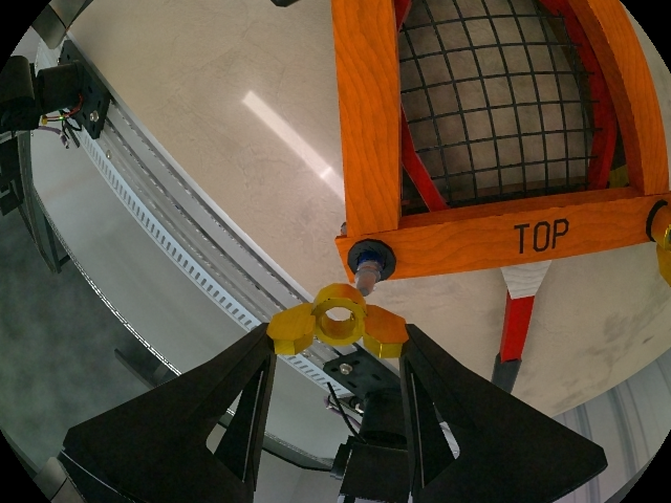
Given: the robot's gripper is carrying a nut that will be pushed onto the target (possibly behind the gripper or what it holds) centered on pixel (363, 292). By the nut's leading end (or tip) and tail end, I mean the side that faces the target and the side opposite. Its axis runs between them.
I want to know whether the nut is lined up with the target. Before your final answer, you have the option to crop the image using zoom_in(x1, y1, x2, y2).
zoom_in(290, 270, 420, 400)
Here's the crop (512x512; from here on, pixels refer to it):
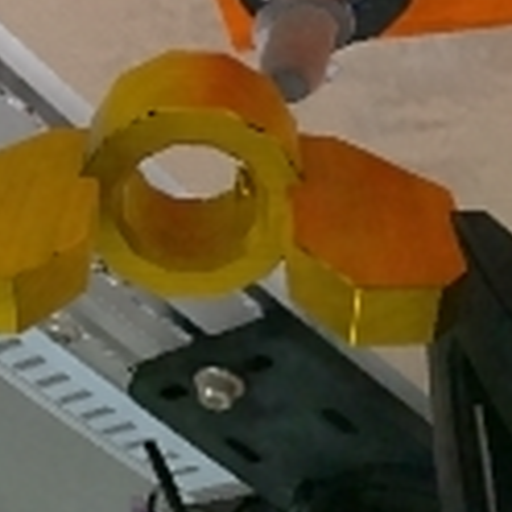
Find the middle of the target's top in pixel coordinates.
(286,87)
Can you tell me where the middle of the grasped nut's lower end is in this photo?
(194,141)
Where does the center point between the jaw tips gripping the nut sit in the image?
(190,260)
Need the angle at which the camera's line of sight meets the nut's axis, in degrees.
28.4°
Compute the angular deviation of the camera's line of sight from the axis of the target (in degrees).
41.7°
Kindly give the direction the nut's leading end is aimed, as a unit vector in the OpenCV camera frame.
[0.04, -0.28, 0.96]
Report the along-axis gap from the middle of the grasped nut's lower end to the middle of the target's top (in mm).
10.5 mm
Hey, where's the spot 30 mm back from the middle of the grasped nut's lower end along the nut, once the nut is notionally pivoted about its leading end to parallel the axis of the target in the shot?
(108,363)
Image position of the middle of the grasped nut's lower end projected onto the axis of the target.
(268,150)
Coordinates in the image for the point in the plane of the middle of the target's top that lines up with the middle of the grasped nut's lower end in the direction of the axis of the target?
(216,80)
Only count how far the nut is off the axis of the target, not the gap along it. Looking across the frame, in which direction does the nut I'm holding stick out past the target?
To the left.
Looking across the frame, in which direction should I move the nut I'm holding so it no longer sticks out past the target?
To the right.
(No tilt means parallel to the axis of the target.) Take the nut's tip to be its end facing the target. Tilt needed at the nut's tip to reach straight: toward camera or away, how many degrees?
Toward, 18.5°
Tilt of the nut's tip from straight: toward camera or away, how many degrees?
Away, 18.5°
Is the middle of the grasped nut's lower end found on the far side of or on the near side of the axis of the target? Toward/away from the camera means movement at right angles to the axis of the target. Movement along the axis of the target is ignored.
Far side
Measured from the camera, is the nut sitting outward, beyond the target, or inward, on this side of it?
Outward
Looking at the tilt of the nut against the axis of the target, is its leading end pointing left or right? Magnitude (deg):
Left, 9.3°
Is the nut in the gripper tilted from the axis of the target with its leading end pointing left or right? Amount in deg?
Left, 9.3°
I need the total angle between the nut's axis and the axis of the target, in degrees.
20.6°
